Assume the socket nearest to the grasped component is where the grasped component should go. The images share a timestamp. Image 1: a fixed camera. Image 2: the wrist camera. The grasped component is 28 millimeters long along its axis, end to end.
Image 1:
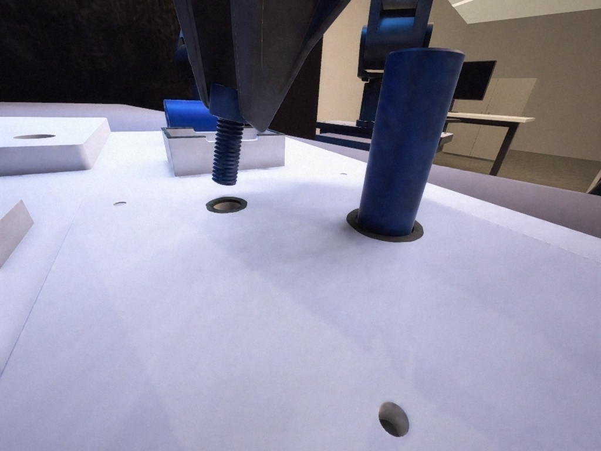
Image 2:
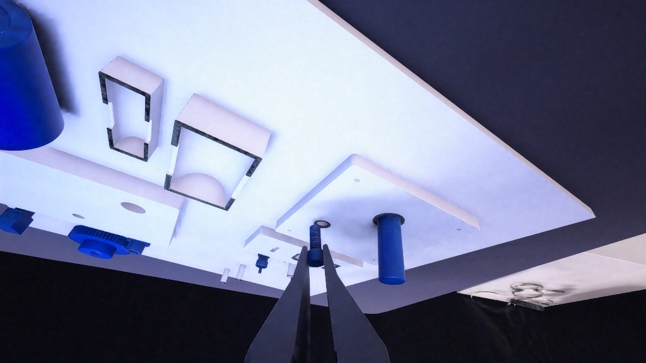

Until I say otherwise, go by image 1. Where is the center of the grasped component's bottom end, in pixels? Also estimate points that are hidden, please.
(224, 181)
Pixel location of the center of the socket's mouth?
(227, 204)
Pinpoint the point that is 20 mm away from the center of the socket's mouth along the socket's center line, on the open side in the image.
(220, 139)
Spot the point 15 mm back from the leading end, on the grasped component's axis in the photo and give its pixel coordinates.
(229, 135)
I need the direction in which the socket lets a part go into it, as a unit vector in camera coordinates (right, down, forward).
[-0.05, 0.88, 0.47]
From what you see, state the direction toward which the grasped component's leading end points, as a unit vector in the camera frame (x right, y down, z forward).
[-0.24, 0.87, 0.43]
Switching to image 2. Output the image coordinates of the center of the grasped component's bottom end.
(315, 227)
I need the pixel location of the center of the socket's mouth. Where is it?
(322, 224)
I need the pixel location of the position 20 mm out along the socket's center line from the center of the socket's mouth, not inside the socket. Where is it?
(319, 249)
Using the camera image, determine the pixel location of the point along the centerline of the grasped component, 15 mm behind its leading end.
(315, 245)
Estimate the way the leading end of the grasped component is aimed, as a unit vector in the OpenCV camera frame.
[-0.05, -0.73, 0.68]
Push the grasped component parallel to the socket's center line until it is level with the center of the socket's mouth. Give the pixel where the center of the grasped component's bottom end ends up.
(315, 220)
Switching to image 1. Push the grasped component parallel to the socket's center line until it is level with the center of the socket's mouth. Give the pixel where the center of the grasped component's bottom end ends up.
(225, 196)
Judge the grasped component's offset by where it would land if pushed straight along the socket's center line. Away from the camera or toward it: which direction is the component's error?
Away from the camera.
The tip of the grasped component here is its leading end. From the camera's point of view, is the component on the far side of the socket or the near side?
The far side
